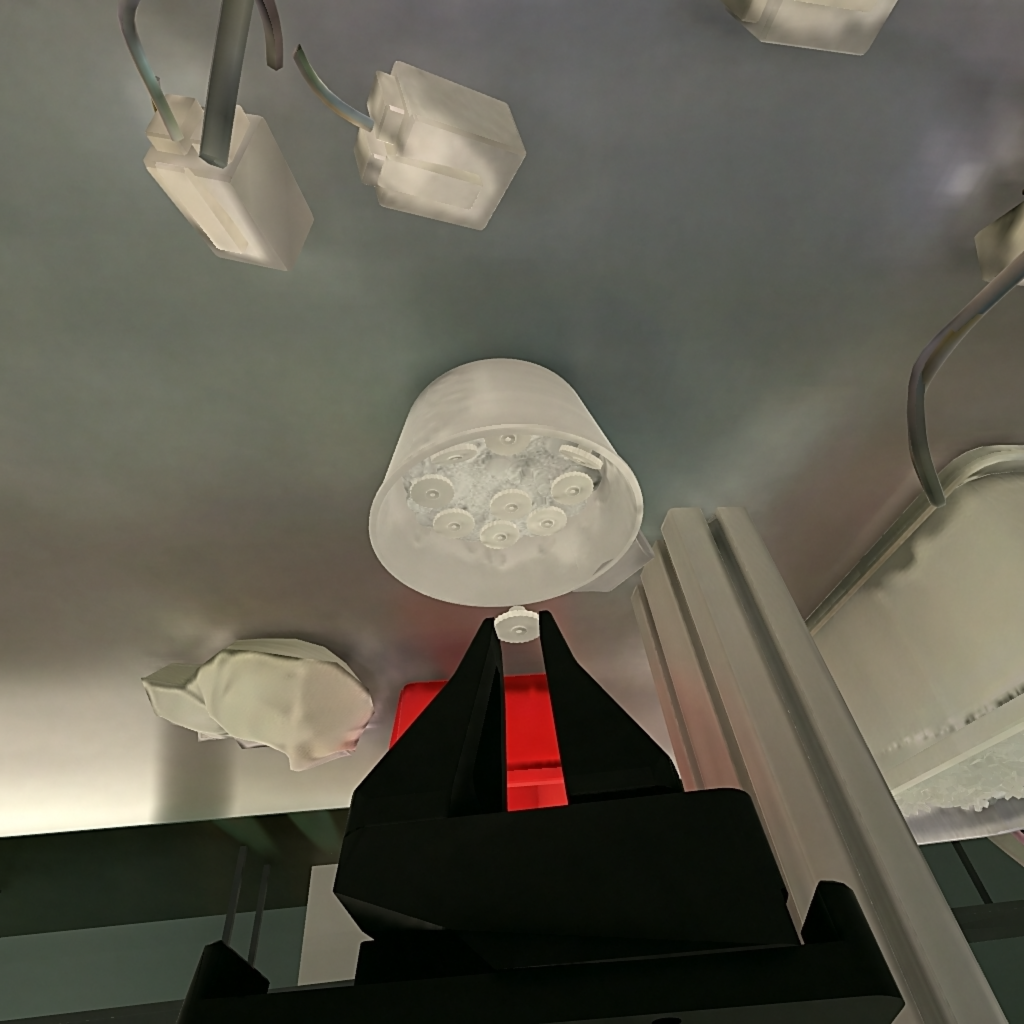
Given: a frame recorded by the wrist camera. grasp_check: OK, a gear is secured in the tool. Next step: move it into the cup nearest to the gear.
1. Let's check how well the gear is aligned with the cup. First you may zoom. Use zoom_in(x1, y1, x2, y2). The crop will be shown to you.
zoom_in(260, 300, 730, 770)
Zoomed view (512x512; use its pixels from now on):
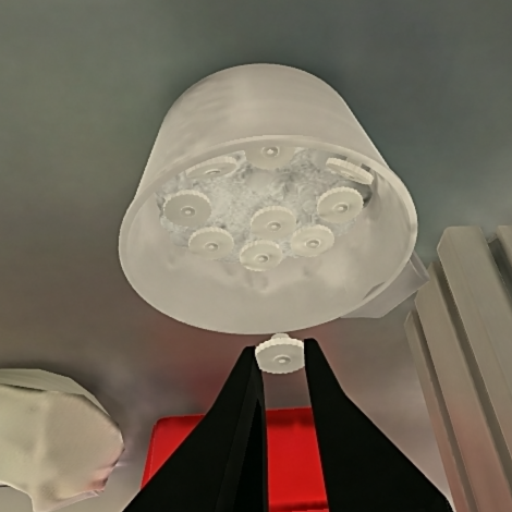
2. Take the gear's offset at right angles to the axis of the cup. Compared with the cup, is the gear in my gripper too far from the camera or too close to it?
It's too far from the camera.
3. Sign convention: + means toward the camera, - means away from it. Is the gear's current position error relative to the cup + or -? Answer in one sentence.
The error is -.
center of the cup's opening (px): [270, 254]
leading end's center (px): [280, 338]
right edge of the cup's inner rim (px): [409, 238]
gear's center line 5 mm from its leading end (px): [281, 353]
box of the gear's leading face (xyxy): [271, 333, 289, 342]
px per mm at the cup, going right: 3.2
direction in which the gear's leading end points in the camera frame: [-0.06, -0.73, 0.68]
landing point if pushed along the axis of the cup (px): [271, 261]
